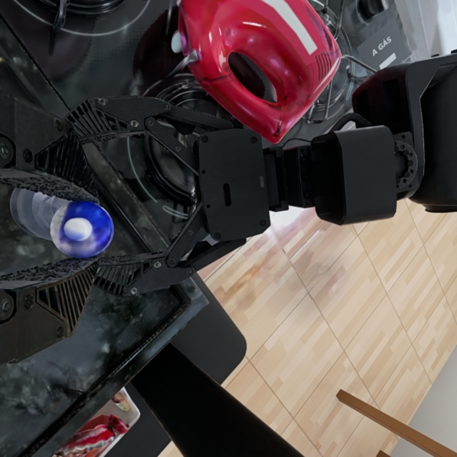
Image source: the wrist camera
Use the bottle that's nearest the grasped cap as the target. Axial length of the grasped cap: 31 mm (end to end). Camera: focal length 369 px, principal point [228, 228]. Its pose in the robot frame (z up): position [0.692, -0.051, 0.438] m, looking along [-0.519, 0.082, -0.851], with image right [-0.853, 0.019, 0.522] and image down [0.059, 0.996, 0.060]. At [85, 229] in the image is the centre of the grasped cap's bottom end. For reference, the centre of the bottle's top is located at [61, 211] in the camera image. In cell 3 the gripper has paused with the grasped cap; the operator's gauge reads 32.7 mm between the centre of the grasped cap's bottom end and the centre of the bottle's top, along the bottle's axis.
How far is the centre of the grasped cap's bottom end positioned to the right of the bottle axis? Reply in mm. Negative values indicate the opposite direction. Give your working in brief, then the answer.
Leading end at [85, 229], bottle at [61, 211]
Gap along the axis ≈ 32.7 mm
Pushed straight on, it lands at [75, 226]
Its miss has a component of 13.7 px right
Scale that way ≈ 1.74 px/mm
Offset = 13.7 / 1.74 = 7.9 mm
Answer: 7.9
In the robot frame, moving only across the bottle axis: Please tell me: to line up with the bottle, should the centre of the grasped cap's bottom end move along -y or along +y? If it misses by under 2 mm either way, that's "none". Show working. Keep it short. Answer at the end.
Move right ≈ -7.9 mm, along [-1.00, 0.02, 0.00]
Move toward the bottom of the picture ≈ -9.3 mm, along [0.02, 1.00, 0.00]
y: -7.9 × 0.02 + -9.3 × 1.0 = -9.5 mm
Answer: -y
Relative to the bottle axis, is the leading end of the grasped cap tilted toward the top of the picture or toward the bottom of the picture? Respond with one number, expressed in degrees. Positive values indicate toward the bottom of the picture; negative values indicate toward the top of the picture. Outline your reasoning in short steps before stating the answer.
Leading end at [85, 229]
30 mm back along its center line: [75, 228]
If it were straight, that would be at [97, 233]
The difference has a component of 5.0 px toward the top of the picture
At about 2.09 px/mm, that's 5.0 / 2.09 = 2.4 mm
Its back end leans asin(2.4 / 30) = 5° that way, so its leading end points toward the bottom of the picture
Answer: 5
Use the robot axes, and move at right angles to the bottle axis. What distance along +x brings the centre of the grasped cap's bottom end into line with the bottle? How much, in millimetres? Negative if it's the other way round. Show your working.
Move right ≈ -7.9 mm, along [-1.00, 0.02, 0.00]
Move toward the bottom of the picture ≈ -9.3 mm, along [0.02, 1.00, 0.00]
x: -7.9 × -1.0 + -9.3 × 0.02 = 7.7 mm
Answer: 7.7
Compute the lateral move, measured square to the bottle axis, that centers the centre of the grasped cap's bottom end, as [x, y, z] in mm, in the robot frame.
[7.7, -9.4, 0.0]
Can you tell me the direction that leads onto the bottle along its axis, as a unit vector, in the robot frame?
[0.00, 0.00, -1.00]
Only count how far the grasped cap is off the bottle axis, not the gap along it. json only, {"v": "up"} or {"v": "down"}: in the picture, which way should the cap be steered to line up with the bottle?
{"v": "up"}
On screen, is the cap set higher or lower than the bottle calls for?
lower
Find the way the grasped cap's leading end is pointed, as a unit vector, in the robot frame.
[-0.32, 0.09, -0.94]
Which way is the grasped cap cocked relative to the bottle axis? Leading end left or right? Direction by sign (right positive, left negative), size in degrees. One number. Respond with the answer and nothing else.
19
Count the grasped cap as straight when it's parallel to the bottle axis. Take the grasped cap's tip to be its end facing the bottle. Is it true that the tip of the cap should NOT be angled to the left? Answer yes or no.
no
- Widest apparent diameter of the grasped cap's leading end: 58 px
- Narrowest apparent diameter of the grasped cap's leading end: 54 px
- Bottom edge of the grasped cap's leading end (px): [86, 256]
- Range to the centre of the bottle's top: 24.8 cm
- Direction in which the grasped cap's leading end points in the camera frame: [-0.21, 0.01, 0.98]
